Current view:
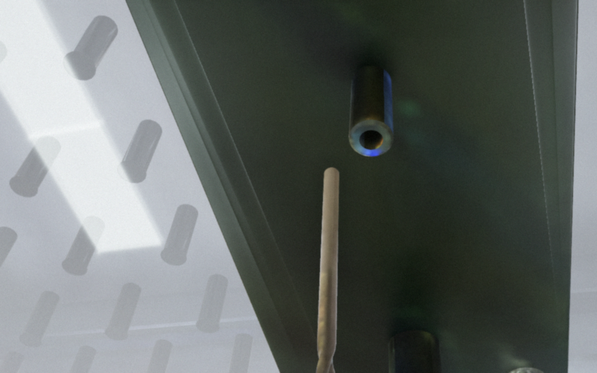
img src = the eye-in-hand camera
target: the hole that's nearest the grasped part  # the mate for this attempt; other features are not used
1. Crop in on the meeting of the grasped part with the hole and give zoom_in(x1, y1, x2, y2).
zoom_in(180, 0, 540, 360)
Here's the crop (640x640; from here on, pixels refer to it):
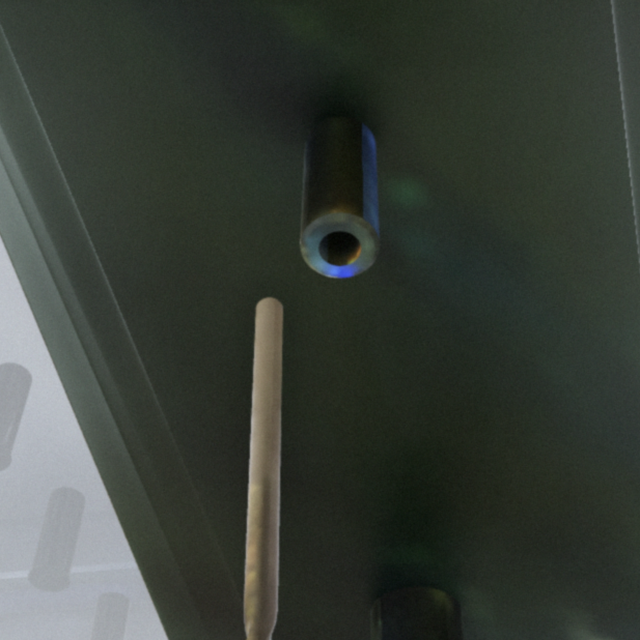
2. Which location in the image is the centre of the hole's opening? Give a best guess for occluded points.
(339, 248)
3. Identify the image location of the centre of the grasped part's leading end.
(269, 305)
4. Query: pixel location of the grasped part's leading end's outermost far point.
(269, 315)
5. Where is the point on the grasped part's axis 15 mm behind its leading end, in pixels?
(265, 458)
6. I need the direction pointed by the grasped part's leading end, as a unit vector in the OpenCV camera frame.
[0.05, -0.69, 0.73]
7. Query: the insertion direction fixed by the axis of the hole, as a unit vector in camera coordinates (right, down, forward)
[0.09, -0.64, 0.76]
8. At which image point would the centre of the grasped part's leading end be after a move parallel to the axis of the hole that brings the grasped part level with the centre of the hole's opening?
(277, 200)
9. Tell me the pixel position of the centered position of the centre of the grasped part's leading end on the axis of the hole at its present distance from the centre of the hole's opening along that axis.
(339, 356)
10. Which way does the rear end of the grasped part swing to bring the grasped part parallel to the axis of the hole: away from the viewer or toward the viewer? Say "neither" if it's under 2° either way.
Toward
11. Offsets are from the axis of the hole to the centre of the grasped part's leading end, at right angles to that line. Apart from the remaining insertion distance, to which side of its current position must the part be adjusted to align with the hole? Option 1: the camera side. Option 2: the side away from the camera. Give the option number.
2
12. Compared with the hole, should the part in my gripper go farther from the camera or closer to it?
It should go farther from the camera.
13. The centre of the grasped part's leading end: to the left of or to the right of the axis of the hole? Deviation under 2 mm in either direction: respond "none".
Left
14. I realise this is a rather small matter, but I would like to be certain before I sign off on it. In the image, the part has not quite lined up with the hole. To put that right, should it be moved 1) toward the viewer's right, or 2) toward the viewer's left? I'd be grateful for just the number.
1
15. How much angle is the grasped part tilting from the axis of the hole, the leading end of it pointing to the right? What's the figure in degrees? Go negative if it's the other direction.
-2
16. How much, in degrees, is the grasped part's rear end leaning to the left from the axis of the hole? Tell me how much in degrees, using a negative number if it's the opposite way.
-2
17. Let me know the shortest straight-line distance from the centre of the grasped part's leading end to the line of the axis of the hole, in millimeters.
7.2
